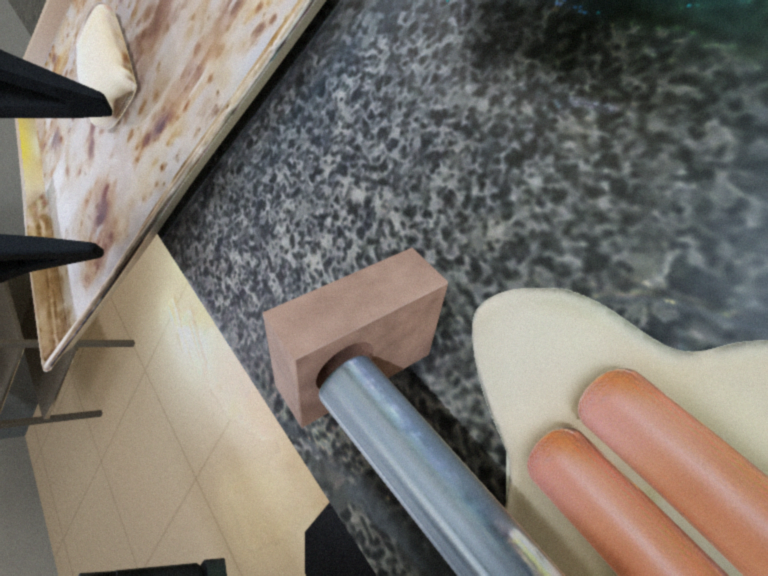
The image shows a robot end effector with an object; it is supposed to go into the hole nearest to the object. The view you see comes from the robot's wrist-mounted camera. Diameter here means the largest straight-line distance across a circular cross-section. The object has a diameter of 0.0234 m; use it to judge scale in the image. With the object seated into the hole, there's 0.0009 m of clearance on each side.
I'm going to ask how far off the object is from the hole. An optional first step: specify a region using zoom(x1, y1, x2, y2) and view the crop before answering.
zoom(220, 256, 540, 576)
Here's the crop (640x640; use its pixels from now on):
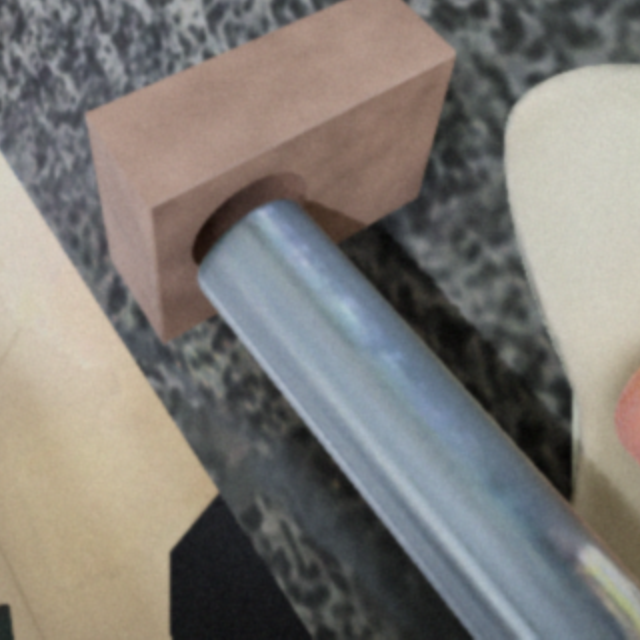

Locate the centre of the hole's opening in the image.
(251, 221)

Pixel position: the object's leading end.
(248, 243)

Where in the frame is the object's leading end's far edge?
(262, 261)

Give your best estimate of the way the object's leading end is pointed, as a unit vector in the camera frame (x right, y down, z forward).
[-0.64, -0.63, 0.45]

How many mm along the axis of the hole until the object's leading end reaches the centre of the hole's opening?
3.2 mm

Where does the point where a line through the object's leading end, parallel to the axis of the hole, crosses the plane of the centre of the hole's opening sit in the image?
(239, 230)

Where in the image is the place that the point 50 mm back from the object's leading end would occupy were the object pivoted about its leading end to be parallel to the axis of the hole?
(419, 477)

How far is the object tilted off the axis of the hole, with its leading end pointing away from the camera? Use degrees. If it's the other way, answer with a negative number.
-4

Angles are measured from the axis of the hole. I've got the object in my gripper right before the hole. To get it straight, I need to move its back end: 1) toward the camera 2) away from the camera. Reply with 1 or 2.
1

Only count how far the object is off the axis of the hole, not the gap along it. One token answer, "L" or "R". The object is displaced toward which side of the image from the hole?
L

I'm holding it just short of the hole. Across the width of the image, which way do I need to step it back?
To the right.

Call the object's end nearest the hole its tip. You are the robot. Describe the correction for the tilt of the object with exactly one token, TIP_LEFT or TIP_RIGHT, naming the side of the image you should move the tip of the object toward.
TIP_RIGHT

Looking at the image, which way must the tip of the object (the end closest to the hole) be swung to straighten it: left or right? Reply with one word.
right
